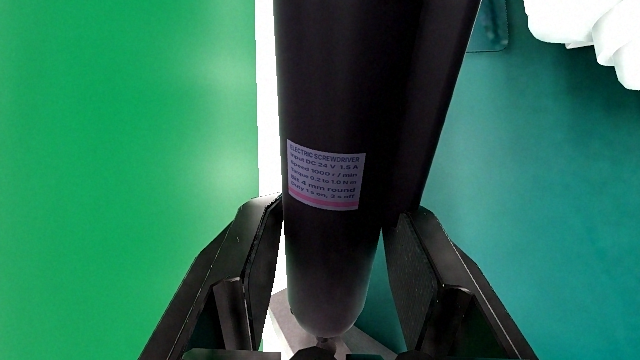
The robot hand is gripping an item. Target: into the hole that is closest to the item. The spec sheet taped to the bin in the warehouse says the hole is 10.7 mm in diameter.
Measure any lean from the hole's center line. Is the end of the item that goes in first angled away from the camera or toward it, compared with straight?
away
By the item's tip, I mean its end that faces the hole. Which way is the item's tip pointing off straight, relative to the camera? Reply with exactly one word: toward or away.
away
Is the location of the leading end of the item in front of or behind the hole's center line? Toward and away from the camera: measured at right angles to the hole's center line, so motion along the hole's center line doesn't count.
behind
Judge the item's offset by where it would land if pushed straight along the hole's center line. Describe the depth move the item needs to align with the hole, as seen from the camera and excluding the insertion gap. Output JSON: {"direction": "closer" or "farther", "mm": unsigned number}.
{"direction": "closer", "mm": 6.7}
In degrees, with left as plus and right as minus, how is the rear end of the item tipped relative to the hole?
-7.7°
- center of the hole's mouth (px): (325, 348)
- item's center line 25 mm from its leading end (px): (325, 306)
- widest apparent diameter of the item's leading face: 16 px
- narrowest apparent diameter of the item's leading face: 16 px
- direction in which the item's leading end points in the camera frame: [-0.04, 0.83, 0.56]
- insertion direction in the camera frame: [0.12, 0.89, 0.44]
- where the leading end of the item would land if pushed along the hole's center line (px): (323, 336)
